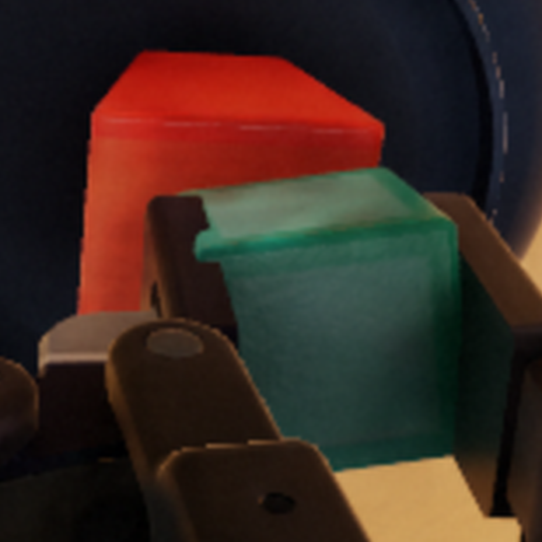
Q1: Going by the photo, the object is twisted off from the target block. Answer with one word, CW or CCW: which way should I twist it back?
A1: CW

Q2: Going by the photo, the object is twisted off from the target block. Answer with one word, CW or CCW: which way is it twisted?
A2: CCW

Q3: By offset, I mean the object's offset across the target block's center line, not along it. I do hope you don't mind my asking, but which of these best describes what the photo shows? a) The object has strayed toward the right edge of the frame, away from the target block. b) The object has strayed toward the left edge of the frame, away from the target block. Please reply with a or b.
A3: a

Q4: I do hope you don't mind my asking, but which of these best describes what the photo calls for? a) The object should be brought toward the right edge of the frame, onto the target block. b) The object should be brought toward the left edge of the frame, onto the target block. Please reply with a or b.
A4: b

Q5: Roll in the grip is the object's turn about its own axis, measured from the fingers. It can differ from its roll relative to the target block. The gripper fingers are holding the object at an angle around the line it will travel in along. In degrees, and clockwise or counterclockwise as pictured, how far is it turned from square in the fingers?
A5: 8 degrees, counterclockwise

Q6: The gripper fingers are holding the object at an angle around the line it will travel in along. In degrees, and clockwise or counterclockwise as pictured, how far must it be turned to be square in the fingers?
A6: 8 degrees, clockwise

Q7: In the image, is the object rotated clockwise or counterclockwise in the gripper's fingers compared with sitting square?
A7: counterclockwise

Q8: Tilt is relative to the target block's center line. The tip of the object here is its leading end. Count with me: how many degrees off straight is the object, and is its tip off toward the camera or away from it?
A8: 10 degrees, away from the camera.

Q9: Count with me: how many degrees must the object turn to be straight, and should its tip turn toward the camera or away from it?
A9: 10 degrees, toward the camera.
